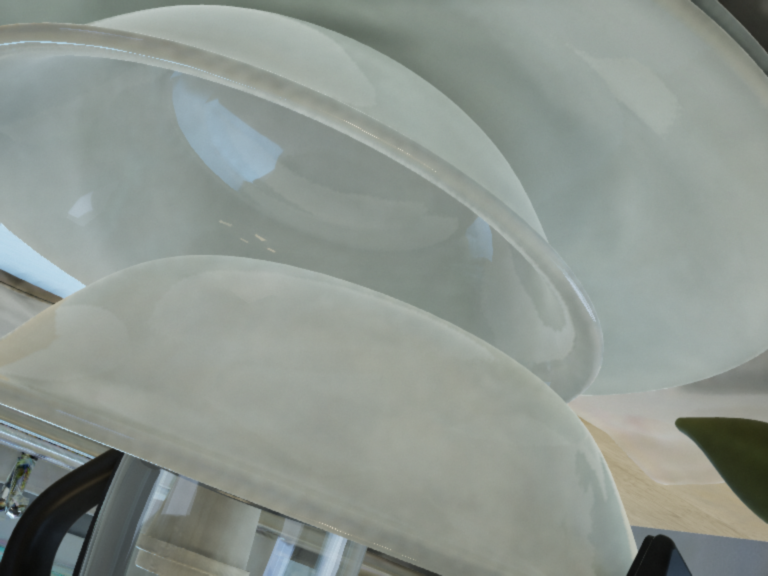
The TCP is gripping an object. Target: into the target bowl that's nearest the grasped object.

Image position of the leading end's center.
[366, 345]
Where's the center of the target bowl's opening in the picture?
[263, 290]
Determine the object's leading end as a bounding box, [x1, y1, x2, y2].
[184, 248, 559, 418]
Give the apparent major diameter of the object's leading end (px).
399
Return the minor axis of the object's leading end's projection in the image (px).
100
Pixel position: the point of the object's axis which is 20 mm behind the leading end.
[331, 438]
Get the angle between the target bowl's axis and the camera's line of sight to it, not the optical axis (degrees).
70
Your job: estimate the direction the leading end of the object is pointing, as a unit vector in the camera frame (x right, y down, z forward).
[0.34, -0.88, 0.32]
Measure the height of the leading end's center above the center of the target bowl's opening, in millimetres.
4
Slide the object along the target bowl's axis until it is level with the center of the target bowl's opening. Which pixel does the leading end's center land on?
[373, 328]
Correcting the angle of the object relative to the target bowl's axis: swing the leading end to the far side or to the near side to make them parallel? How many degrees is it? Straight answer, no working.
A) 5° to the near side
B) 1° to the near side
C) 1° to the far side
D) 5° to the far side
D
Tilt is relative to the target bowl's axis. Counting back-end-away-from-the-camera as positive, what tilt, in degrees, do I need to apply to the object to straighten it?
-5 degrees
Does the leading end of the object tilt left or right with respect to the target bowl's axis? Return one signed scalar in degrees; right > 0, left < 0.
+1
